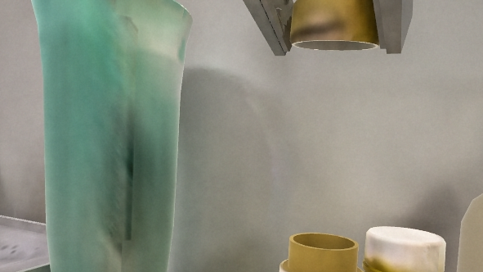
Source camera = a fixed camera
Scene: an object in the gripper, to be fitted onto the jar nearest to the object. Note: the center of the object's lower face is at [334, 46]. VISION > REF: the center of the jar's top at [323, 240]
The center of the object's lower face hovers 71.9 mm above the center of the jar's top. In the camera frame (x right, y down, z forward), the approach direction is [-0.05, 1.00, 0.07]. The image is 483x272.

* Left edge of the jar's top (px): [289, 237]
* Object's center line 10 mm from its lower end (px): [337, 15]
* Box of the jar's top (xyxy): [289, 232, 358, 250]
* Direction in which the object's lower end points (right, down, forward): [-0.04, 0.97, 0.25]
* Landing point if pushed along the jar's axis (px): [321, 244]

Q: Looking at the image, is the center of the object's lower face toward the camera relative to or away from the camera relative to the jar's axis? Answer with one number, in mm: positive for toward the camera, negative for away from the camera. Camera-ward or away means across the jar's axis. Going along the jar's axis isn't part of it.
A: 6

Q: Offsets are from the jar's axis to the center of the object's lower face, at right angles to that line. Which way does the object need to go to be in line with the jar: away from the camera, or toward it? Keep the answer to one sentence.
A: It needs to go away from the camera.

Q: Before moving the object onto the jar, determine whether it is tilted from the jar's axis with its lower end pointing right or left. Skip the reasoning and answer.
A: Left

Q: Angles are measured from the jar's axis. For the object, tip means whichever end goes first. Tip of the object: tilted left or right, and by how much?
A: Left by 2.3°

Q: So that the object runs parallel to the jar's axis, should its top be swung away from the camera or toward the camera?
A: Away

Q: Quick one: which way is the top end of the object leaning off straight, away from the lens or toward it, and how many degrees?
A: Toward the lens, 10.2°
